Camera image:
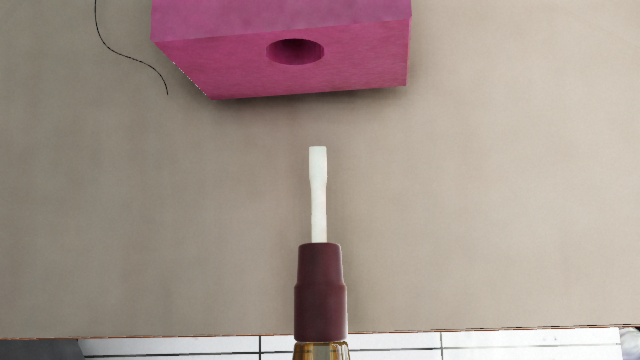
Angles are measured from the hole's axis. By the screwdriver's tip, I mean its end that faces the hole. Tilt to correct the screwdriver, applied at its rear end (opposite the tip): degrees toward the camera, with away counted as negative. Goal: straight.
-2°

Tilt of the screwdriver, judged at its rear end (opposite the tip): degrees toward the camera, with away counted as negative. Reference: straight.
2°

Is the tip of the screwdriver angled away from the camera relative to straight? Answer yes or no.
yes

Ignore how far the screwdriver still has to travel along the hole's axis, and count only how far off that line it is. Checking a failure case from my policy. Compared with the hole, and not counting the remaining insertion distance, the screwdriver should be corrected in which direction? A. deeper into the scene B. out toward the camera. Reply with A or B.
A

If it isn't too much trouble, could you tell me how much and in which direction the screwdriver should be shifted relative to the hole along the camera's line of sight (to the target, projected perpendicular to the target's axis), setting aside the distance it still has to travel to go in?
4.4 mm away from the camera

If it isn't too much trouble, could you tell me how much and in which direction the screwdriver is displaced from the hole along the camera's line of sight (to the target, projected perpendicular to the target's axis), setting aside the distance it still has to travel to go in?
4.4 mm toward the camera

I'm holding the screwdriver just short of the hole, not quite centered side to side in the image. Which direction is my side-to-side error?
Rightward.

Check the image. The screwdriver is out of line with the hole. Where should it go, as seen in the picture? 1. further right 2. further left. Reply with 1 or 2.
2
